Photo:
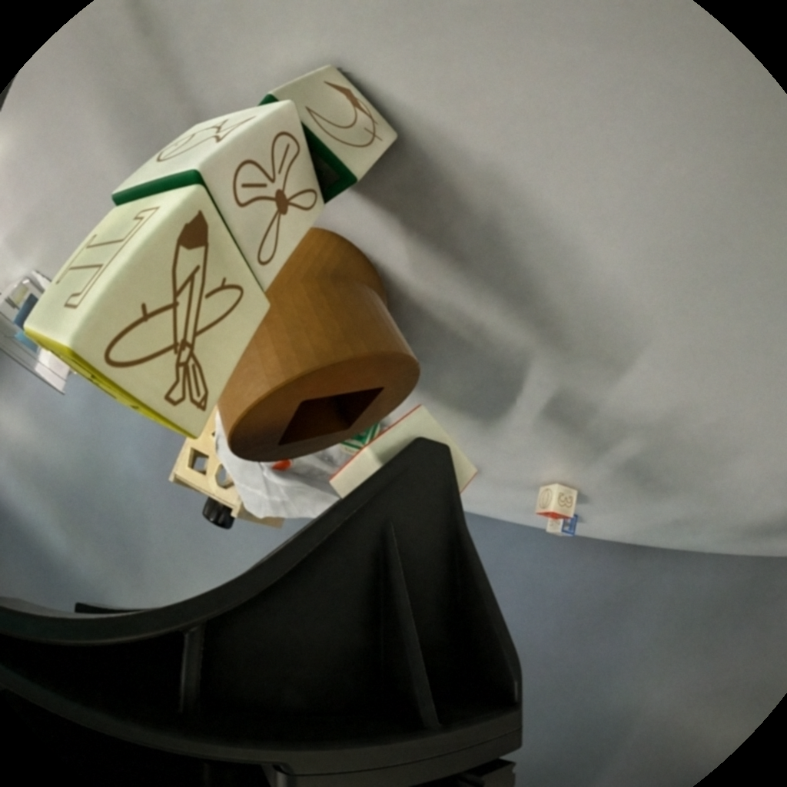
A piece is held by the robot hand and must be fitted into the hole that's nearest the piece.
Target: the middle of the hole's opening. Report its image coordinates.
(329, 417)
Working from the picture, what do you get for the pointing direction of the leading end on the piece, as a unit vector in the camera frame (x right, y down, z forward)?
[-0.64, -0.76, 0.13]
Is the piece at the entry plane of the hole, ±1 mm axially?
no
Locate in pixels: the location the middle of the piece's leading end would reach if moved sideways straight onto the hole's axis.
(350, 464)
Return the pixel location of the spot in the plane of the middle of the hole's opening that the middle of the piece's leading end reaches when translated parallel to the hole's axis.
(349, 391)
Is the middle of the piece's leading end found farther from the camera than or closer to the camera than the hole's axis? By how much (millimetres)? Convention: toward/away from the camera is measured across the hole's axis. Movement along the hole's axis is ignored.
closer, 15.3 mm
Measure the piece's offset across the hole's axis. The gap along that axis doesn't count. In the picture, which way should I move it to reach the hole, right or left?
left
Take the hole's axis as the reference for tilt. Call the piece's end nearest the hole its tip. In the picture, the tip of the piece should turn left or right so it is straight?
right
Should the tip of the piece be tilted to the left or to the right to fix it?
The tip should be tilted to the right.
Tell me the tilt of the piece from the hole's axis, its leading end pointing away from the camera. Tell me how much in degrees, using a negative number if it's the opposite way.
-10
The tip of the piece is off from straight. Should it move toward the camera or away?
away
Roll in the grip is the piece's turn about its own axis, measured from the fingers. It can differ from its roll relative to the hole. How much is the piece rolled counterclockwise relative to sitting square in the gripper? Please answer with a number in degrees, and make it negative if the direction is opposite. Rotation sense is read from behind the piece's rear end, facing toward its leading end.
1
